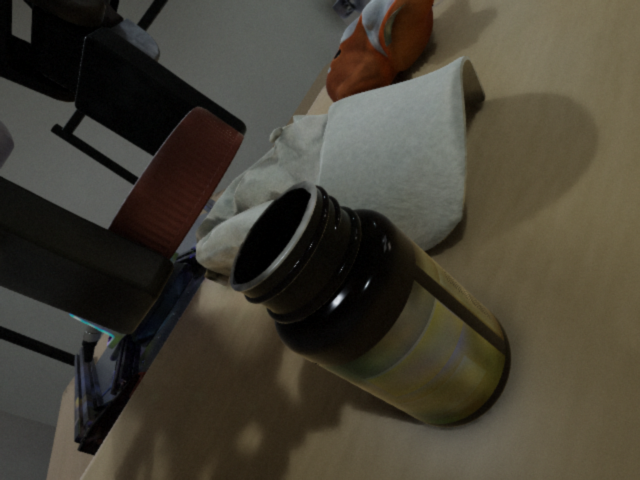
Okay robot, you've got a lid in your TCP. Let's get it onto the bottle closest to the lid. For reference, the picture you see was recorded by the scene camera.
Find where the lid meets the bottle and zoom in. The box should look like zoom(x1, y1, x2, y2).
zoom(90, 90, 460, 460)
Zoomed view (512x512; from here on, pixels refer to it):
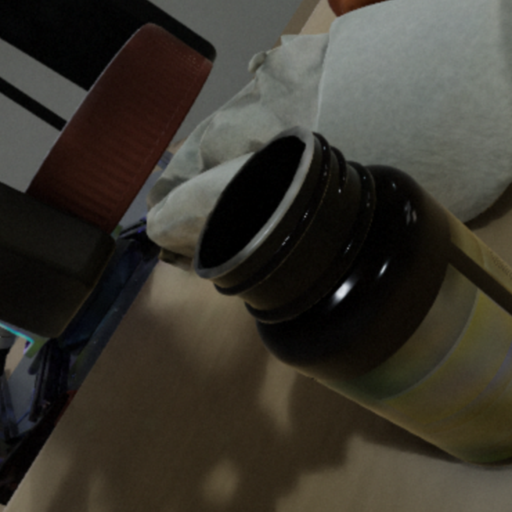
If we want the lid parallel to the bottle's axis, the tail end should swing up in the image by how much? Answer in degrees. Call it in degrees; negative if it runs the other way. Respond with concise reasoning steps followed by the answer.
Leading end at (143, 169)
10 mm back along its center line: (85, 135)
If it were straight, that would be at (87, 131)
The difference has a component of 4.3 px down in the image
At about 6.55 px/mm, that's 4.3 / 6.55 = 0.7 mm
Its tail end leans asin(0.7 / 10) = 4° that way, so its leading end points up in the image
So: 4
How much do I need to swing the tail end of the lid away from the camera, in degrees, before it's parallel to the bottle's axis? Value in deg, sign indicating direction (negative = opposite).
-5
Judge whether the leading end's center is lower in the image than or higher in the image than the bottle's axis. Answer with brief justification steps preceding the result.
Leading end at (143, 169), bottle at (248, 197)
Gap along the axis ≈ 19.3 mm
Pushed straight on, it lands at (237, 231)
Its miss has a component of 34.8 px down in the image
Scale that way ≈ 5.39 px/mm
Offset = 34.8 / 5.39 = 6.5 mm
So: lower
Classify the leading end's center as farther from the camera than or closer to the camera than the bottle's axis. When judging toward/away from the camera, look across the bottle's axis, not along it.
closer
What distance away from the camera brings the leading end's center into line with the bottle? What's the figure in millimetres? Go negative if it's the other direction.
5.8
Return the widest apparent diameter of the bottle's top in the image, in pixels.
185 px
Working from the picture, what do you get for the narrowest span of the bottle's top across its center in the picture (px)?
61 px
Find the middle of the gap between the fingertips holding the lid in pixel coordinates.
(153, 180)
